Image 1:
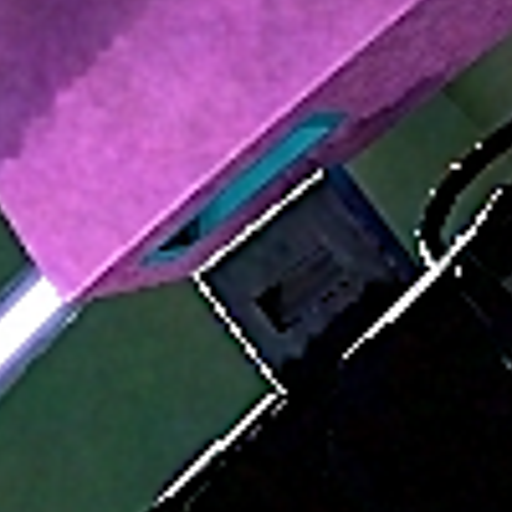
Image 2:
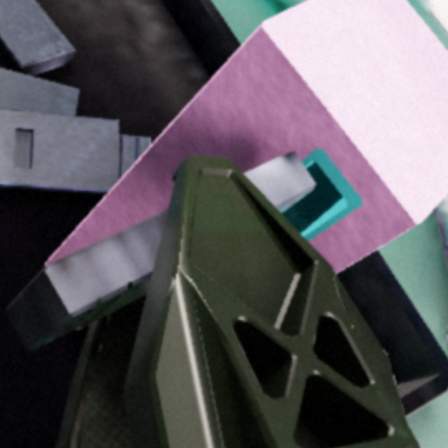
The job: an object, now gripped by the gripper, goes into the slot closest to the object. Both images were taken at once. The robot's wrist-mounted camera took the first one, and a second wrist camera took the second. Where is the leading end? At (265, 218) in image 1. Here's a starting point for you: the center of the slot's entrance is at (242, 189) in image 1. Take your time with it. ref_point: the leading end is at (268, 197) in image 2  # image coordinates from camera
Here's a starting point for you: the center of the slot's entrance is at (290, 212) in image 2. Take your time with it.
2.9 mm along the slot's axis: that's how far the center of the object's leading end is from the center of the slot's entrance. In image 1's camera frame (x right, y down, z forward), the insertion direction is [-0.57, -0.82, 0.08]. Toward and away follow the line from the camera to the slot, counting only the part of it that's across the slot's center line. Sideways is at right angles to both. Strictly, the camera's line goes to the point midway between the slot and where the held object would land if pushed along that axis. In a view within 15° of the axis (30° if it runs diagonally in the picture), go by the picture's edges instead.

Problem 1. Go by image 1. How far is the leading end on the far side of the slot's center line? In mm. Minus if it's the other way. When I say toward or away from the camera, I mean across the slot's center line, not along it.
4.1

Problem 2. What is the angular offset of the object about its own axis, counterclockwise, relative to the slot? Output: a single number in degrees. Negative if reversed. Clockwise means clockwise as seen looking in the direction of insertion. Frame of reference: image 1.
-0.1

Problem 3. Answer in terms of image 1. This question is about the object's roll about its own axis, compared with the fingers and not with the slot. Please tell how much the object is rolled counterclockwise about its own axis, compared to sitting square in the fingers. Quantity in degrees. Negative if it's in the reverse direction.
-5.2

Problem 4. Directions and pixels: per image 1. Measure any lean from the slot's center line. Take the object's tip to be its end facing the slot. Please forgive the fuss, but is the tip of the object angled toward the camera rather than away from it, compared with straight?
Yes

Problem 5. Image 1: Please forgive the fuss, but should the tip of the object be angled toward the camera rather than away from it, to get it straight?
No

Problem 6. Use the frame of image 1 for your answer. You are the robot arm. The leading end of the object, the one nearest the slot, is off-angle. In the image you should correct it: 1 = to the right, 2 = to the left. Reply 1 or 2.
1

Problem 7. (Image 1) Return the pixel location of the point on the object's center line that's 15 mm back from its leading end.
(351, 332)

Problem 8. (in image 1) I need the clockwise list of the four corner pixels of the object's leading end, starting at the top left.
(190, 275), (322, 168), (340, 160), (213, 264)

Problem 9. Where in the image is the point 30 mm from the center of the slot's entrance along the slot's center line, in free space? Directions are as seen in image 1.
(412, 432)

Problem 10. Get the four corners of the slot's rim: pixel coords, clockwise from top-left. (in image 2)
(238, 219), (314, 159), (349, 205), (270, 259)

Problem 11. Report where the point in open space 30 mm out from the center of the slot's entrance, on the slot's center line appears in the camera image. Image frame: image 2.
(154, 320)

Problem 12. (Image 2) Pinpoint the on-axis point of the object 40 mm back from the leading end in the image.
(41, 312)

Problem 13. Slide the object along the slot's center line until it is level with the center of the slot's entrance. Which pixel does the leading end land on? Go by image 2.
(279, 188)

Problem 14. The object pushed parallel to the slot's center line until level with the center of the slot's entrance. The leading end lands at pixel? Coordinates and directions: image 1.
(249, 195)

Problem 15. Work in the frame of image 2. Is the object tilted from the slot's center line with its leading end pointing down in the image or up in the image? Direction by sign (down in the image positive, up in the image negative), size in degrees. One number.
6.9
